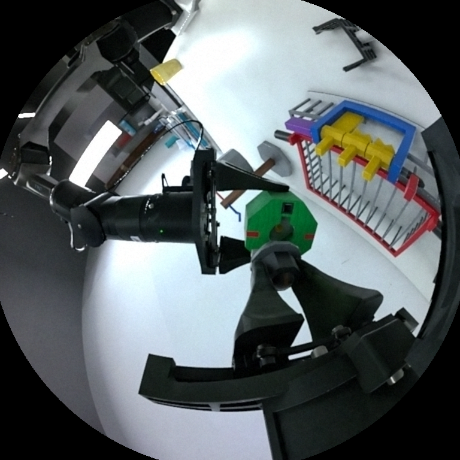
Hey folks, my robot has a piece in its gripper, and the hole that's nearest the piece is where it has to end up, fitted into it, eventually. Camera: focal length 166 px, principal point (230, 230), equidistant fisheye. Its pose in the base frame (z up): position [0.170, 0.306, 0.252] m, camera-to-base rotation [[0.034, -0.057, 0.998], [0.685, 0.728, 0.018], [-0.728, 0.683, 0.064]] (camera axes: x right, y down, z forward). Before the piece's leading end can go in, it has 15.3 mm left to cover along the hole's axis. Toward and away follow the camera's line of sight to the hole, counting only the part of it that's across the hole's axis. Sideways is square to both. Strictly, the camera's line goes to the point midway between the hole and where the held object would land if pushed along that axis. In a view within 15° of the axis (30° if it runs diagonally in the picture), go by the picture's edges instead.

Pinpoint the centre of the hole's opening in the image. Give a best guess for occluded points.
(282, 235)
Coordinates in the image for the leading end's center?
(271, 251)
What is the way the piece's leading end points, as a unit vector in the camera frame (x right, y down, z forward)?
[-0.06, -0.54, 0.84]
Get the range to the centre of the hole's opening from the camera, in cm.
15.2 cm
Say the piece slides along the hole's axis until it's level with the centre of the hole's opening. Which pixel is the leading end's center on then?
(268, 241)
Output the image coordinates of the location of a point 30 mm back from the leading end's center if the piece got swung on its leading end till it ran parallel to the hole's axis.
(278, 275)
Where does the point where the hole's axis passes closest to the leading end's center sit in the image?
(286, 244)
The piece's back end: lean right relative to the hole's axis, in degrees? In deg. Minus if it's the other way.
2
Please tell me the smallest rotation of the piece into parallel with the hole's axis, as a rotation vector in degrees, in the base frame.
[2, -1, 8]
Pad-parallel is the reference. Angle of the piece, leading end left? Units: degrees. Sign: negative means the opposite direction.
0
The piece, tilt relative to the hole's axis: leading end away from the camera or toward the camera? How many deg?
Toward, 8°
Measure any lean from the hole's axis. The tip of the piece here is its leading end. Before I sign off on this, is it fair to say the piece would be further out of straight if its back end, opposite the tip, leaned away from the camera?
Yes
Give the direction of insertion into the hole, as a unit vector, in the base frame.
[0.92, -0.28, -0.28]
